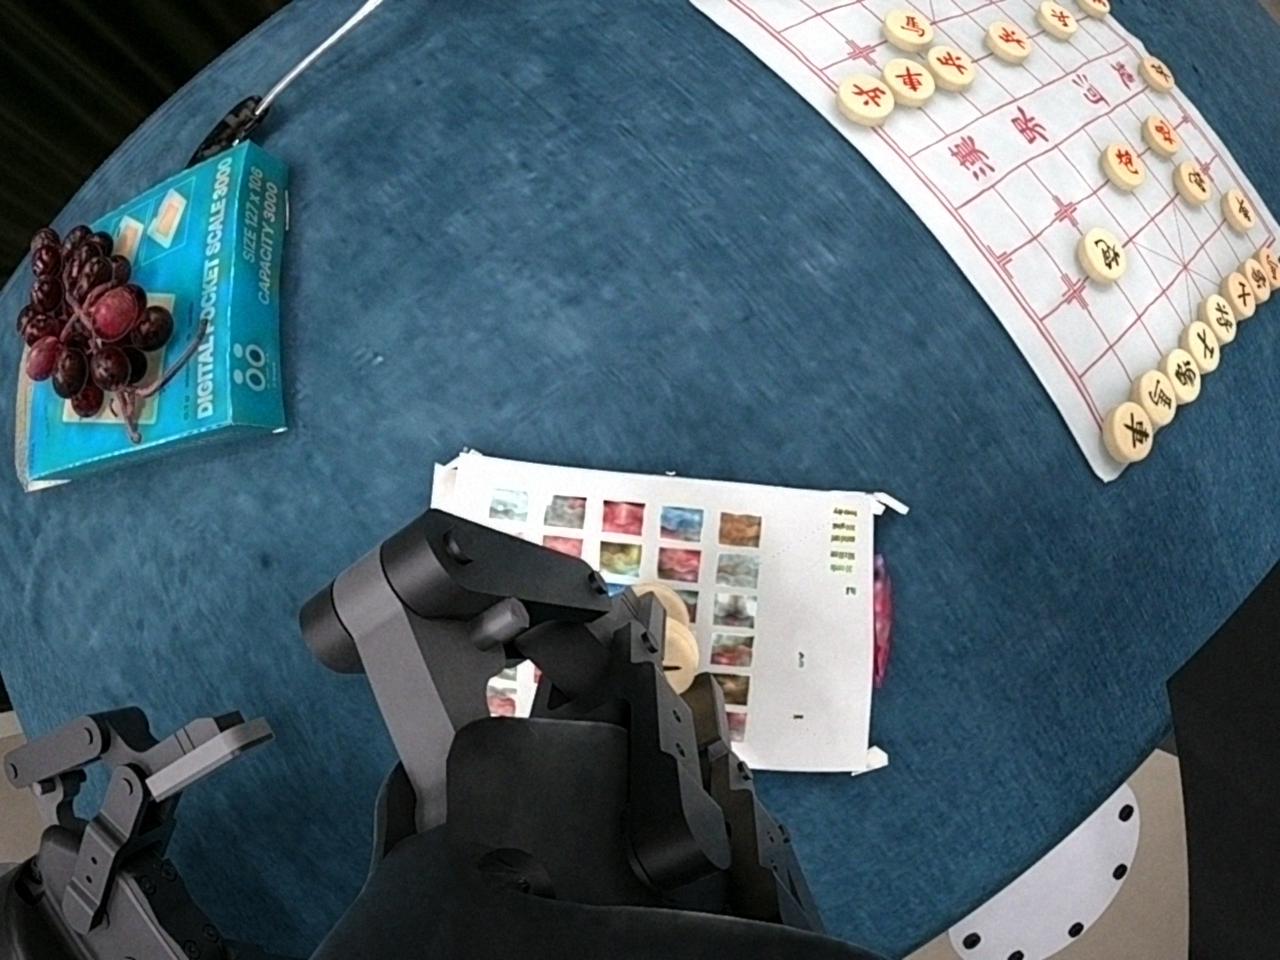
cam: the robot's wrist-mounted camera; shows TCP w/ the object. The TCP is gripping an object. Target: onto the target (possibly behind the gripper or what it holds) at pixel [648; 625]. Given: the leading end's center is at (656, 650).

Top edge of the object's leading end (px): (654, 612)
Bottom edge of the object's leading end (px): (659, 685)
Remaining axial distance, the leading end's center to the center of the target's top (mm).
Unclear from nearly end-on: probably 0 to 14 mm. A look from the side would settle it.
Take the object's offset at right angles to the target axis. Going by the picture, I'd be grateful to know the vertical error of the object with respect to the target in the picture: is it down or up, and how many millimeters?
Down, 6.4 mm
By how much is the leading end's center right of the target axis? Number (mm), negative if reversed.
2.8
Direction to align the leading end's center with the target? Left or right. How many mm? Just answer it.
Left, 2.8 mm
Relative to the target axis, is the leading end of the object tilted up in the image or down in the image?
Up
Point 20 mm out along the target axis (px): (645, 636)
